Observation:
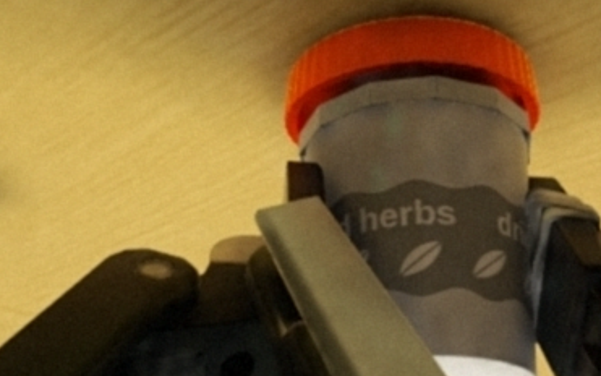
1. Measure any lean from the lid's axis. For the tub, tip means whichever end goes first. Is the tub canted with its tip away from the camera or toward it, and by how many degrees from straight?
Tip away from the camera, 4°
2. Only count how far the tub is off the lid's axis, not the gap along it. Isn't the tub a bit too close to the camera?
Yes
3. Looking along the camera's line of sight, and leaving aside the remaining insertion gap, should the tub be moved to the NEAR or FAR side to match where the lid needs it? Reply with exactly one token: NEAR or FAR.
FAR
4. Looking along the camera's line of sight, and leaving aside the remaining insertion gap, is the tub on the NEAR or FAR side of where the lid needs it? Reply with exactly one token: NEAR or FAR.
NEAR
